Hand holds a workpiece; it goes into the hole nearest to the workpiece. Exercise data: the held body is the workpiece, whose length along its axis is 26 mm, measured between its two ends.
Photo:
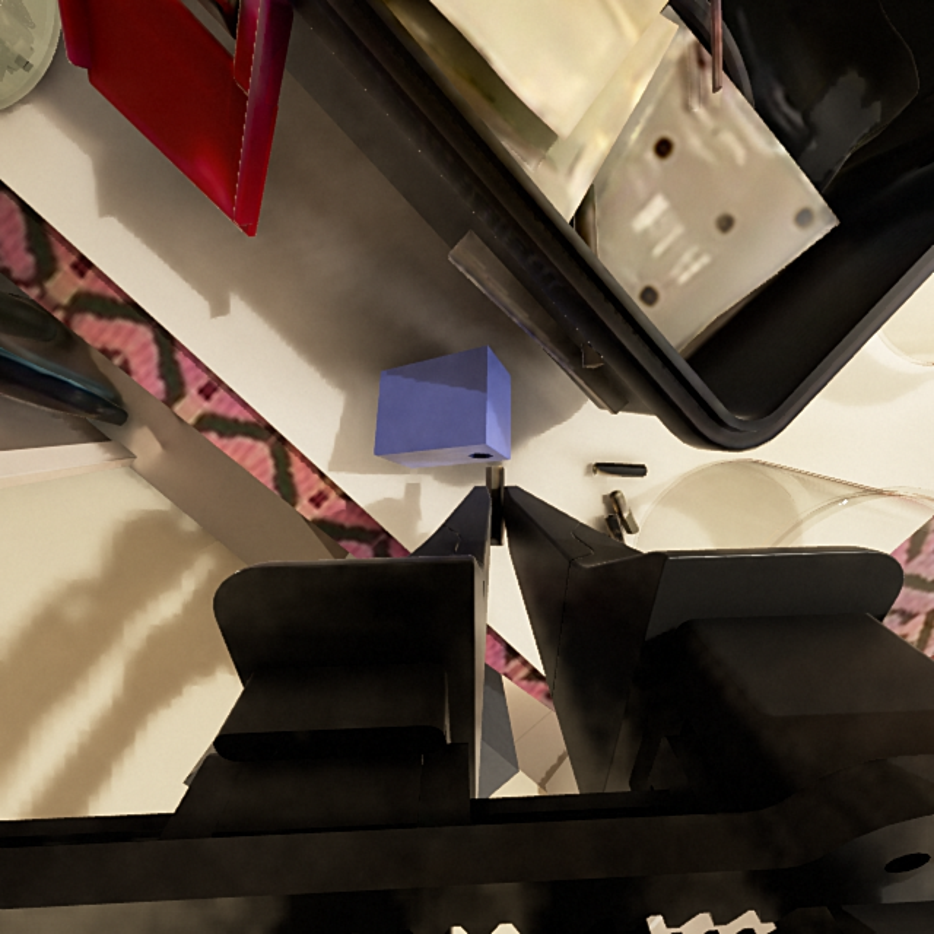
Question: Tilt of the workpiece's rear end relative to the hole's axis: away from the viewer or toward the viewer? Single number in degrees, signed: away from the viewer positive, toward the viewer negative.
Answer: 2
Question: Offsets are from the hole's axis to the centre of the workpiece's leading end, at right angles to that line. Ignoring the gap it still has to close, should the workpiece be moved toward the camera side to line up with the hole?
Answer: Yes
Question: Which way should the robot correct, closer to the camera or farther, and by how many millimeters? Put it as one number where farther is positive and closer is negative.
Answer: -4.1 mm
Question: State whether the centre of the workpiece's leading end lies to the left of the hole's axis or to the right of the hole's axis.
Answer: right
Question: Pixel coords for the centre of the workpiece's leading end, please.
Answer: (495, 466)
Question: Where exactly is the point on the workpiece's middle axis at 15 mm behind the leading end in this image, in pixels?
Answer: (495, 511)
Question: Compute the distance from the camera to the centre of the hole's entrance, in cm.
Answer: 11.2 cm
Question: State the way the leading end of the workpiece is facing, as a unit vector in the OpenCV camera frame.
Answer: [0.02, -0.98, 0.18]
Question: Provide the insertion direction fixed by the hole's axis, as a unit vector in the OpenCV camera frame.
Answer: [0.03, -0.98, 0.21]
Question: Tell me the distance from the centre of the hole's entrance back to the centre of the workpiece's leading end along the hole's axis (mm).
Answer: 2.6
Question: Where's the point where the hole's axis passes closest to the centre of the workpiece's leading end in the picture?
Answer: (480, 463)
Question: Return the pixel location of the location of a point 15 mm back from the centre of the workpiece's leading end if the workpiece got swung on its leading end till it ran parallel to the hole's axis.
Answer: (494, 511)
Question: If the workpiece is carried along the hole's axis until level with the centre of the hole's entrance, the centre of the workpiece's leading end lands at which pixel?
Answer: (495, 459)
